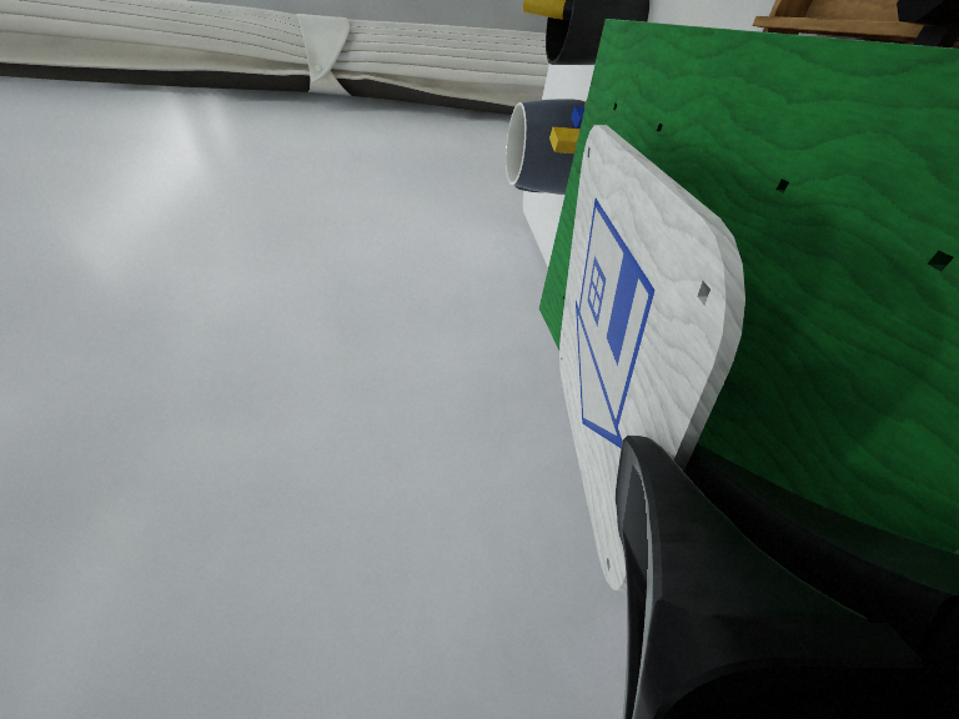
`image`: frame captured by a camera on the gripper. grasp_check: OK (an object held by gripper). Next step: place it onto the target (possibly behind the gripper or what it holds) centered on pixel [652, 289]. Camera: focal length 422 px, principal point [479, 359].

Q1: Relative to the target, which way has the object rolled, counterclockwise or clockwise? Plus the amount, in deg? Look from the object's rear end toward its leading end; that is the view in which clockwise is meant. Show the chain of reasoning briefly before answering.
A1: Across its leading end, its midline runs from [584, 453] to [646, 156]
Matched to the target, that would run from [583, 450] to [648, 158]
So it's rolled about 2° counterclockwise
Final answer: Counterclockwise, 2°
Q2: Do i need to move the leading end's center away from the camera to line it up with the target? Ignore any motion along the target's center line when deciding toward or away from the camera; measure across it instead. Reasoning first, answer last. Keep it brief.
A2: Leading end at [607, 342], target at [652, 289]
Gap along the axis ≈ 27.3 mm
Pushed straight on, it lands at [672, 341]
Its miss has a component of 22.8 px towards the camera
Scale that way ≈ 1.53 px/mm
Offset = 22.8 / 1.53 = 14.9 mm
Final answer: Yes
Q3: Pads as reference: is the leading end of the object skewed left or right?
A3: Right
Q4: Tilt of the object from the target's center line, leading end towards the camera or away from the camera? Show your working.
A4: If it were straight, the object would be seen about 62° from end-on
It's seen about 74° from end-on
Its rear end leans 74 - 62 = 12° away from the camera, so its leading end points towards the camera
Final answer: Towards
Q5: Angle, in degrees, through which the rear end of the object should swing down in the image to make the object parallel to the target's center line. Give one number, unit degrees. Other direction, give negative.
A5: 0
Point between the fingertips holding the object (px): [650, 462]
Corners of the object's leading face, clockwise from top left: [596, 116], [778, 265], [620, 611], [563, 362]
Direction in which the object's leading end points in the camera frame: [1.00, -0.01, -0.02]
